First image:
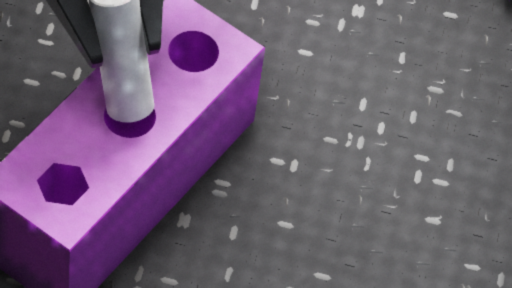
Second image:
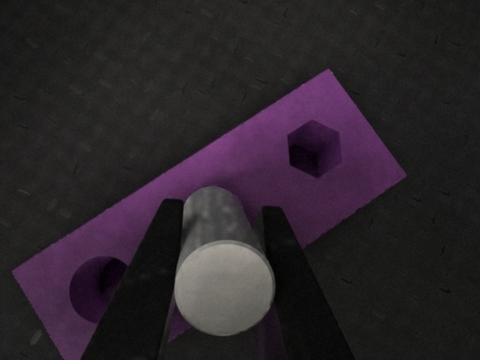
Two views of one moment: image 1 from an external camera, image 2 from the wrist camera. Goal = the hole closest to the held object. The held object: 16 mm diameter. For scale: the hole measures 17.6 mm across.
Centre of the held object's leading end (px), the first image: (130, 108)
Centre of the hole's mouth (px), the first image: (129, 116)
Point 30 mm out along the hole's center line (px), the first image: (133, 64)
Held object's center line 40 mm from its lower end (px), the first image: (116, 12)
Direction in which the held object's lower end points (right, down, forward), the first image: [0.08, 0.76, 0.65]
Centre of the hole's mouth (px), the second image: (212, 216)
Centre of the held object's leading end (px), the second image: (212, 215)
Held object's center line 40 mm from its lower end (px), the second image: (221, 269)
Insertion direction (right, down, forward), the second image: [-0.05, 0.16, 0.99]
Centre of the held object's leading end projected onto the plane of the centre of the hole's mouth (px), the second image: (212, 216)
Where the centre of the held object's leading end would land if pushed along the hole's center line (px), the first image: (130, 115)

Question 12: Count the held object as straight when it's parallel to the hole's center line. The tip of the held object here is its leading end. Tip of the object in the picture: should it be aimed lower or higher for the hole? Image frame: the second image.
lower

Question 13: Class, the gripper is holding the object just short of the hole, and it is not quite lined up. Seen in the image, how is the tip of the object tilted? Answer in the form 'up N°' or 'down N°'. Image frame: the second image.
up 18.5°

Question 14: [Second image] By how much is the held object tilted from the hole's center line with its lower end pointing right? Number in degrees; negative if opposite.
-3.4

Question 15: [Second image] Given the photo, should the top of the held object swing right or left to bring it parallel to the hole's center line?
Left

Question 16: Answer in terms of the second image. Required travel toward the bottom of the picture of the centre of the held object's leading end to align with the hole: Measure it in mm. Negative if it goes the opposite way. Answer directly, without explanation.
0

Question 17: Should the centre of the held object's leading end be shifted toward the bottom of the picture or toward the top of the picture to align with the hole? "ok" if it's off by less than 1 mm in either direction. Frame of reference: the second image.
ok

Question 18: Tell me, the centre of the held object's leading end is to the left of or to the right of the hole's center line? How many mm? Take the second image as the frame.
0 mm
